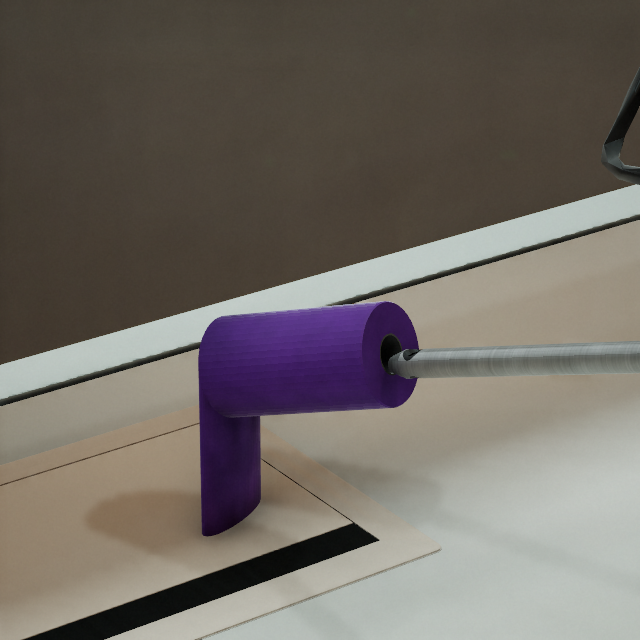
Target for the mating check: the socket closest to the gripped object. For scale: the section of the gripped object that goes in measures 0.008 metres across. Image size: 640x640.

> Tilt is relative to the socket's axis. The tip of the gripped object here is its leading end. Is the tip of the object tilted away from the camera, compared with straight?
Yes

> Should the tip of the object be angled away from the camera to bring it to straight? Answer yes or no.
no

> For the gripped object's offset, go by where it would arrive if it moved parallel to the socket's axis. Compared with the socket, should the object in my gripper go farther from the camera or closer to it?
It should go farther from the camera.

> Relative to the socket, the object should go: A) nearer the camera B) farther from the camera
B

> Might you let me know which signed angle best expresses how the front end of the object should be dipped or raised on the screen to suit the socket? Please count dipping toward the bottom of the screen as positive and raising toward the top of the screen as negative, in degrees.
+1.5°

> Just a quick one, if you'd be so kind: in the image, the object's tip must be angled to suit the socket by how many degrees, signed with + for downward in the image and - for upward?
+1.5°
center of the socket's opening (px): [391, 354]
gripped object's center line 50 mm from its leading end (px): [523, 360]
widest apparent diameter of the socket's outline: 38 px
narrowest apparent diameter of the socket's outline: 21 px
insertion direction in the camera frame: [-0.82, 0.07, 0.57]
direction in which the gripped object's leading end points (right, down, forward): [-0.65, 0.03, 0.76]
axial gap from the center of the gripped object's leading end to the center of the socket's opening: 1.2 mm
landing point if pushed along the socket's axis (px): [389, 364]
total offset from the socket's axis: 3.0 mm
